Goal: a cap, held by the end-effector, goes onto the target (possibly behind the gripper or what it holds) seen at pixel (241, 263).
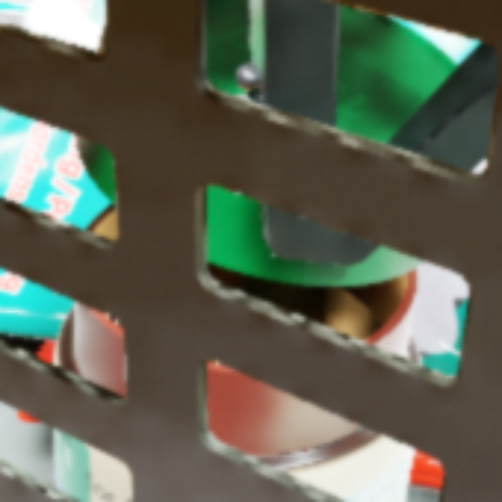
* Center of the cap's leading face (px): (259, 166)
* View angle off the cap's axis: 59°
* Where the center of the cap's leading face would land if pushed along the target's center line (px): (255, 219)

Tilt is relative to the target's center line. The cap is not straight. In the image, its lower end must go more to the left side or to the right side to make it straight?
right

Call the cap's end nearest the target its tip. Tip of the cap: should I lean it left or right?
Right.

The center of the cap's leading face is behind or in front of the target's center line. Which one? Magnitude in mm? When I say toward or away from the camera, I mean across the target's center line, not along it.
14 mm behind
